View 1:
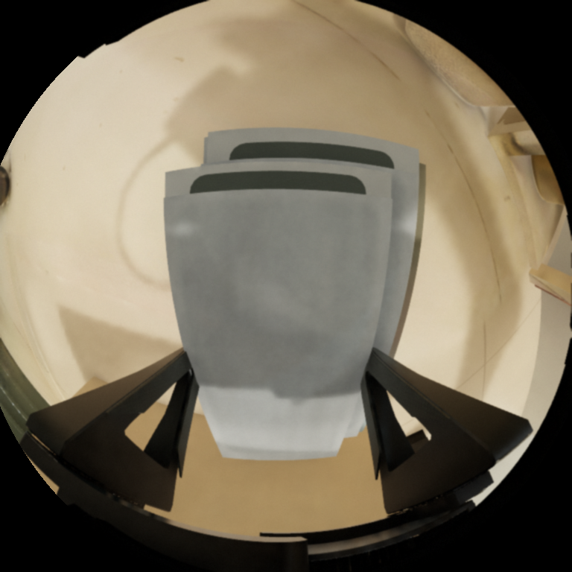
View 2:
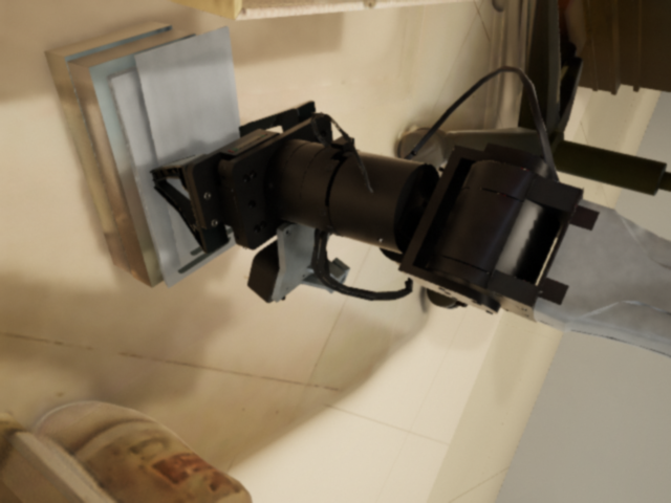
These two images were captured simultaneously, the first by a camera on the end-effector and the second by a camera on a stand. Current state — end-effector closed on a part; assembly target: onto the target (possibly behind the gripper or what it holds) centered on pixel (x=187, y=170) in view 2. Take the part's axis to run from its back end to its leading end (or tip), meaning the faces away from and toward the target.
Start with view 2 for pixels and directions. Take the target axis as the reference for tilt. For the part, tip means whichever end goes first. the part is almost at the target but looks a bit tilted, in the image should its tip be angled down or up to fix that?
its tip should be angled down.
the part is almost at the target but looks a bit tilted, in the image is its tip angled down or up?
its tip is angled up.
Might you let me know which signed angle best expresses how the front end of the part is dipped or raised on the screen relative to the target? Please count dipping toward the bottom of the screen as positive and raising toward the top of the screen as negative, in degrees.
-2.0°
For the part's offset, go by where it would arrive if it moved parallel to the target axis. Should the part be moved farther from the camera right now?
No
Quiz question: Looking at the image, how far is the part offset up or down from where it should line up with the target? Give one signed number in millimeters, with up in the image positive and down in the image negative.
+17.1 mm
